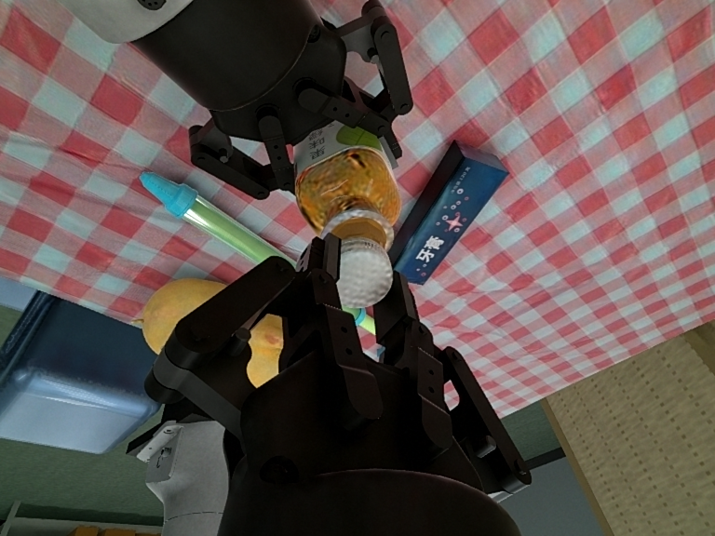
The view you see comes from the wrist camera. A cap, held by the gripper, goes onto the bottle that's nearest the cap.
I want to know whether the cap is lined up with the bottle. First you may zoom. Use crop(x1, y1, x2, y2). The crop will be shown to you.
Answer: crop(290, 230, 400, 340)
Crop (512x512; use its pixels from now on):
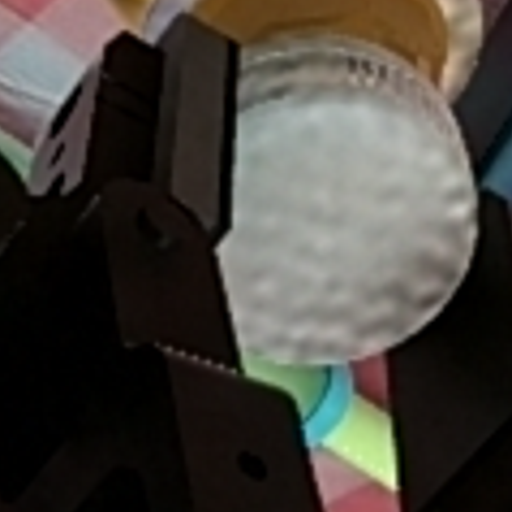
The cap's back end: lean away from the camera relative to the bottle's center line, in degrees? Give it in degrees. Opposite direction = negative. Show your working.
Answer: If it were straight, the cap would be seen about 45° from end-on
It's seen about 30° from end-on
Its back end leans 45 - 30 = 15° towards the camera, so its leading end points away from the camera
=> -15
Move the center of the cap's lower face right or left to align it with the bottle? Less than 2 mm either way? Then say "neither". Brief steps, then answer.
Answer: Leading end at [308, 175], bottle at [324, 110]
Gap along the axis ≈ 10.3 mm
Pushed straight on, it lands at [297, 113]
Its miss has a component of 26.7 px left
Scale that way ≈ 8.46 px/mm
Offset = 26.7 / 8.46 = 3.2 mm
=> right
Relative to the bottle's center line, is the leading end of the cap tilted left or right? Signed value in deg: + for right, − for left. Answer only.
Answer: 1
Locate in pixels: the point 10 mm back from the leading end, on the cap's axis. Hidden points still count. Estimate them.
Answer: [314, 220]
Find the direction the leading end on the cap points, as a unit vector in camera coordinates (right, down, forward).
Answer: [-0.08, -0.50, 0.87]
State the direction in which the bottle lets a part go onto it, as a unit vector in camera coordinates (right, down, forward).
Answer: [-0.12, -0.70, 0.71]
